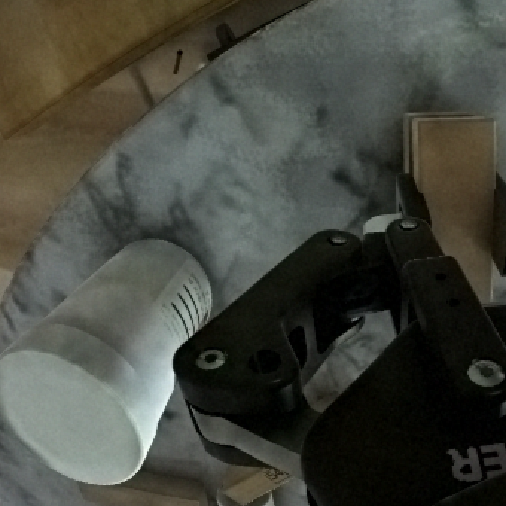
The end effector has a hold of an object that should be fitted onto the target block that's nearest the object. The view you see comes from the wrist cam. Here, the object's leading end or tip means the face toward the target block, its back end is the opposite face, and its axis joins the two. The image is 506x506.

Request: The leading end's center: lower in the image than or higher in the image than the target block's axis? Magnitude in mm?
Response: 0.4 mm lower
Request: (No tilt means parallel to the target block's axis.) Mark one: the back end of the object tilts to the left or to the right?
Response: left
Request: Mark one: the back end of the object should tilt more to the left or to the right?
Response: right
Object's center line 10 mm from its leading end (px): (455, 233)
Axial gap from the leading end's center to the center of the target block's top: 12.2 mm
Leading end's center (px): (449, 225)
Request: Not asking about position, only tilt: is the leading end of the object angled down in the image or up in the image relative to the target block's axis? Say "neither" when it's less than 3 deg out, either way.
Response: neither
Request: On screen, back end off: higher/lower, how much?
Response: Higher, 2°
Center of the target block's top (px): (442, 214)
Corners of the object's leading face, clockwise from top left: (411, 118), (483, 116), (479, 319), (414, 324)
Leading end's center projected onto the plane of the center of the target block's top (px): (441, 215)
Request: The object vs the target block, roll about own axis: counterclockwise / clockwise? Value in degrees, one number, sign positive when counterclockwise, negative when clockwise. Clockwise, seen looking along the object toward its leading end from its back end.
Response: 0
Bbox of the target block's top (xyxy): [408, 113, 476, 307]
